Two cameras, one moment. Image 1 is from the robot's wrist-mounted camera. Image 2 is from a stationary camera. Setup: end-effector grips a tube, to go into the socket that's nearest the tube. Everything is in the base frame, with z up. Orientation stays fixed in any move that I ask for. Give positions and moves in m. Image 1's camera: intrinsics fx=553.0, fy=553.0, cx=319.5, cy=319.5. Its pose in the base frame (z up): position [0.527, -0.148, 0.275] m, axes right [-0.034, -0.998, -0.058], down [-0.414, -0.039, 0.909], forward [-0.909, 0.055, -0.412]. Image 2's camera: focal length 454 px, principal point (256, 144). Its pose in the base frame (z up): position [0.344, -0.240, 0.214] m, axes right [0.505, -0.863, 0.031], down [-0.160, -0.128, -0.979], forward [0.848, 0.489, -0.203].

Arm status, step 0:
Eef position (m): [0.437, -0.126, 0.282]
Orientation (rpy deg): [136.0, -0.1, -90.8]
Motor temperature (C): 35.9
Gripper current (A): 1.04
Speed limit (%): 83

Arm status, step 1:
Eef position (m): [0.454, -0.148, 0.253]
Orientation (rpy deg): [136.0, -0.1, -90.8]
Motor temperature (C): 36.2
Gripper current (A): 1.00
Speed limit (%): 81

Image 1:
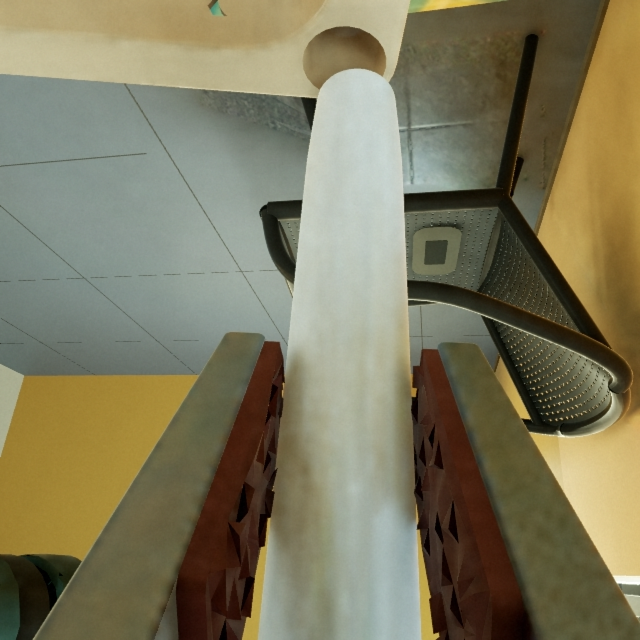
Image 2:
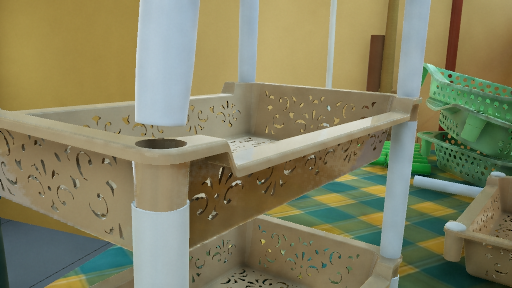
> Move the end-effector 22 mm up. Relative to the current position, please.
[0.000, 0.000, 0.022]

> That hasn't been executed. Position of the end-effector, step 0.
[0.437, -0.126, 0.282]
